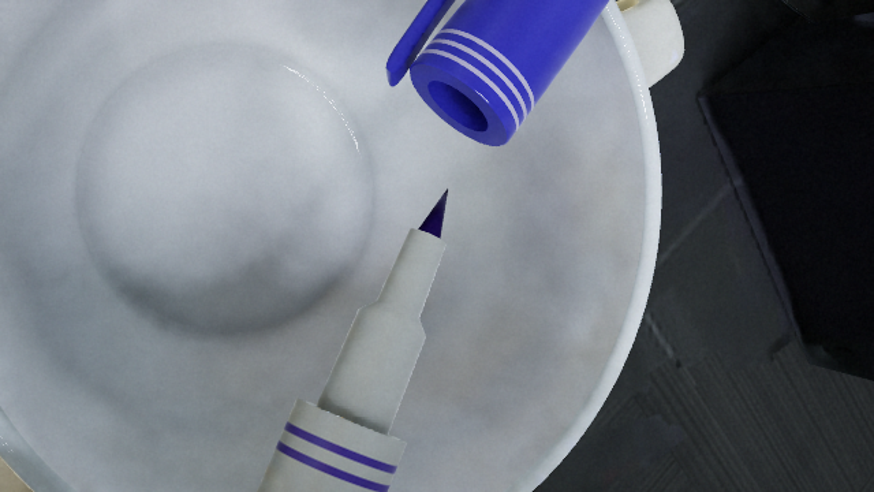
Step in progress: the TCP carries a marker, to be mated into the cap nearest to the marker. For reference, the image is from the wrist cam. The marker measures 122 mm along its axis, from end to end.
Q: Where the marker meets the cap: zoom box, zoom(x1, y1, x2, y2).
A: zoom(330, 0, 660, 330)
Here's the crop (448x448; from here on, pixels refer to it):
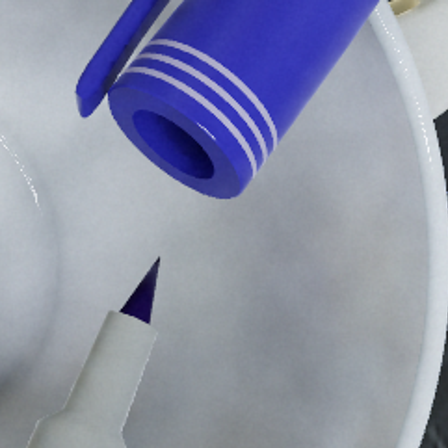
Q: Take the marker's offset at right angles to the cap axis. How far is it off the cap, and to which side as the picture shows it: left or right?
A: 6 mm to the right
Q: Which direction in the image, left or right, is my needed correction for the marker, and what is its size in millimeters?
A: Left, 6 mm
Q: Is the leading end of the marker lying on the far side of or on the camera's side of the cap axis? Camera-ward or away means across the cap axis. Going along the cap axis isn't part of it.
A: camera's side
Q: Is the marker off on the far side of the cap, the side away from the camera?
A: No
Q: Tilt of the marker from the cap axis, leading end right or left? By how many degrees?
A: left, 14.3 deg
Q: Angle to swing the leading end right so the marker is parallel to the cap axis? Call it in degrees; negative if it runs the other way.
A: 14.3
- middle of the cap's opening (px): x=173, y=145
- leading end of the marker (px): x=161, y=253
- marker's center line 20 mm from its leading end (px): x=87, y=430
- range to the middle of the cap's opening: 12.4 cm
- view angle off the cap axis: 69.7 deg
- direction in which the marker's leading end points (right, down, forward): [0.37, -0.91, 0.20]
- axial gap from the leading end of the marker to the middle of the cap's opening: 11 mm
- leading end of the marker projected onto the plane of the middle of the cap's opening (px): x=222, y=172
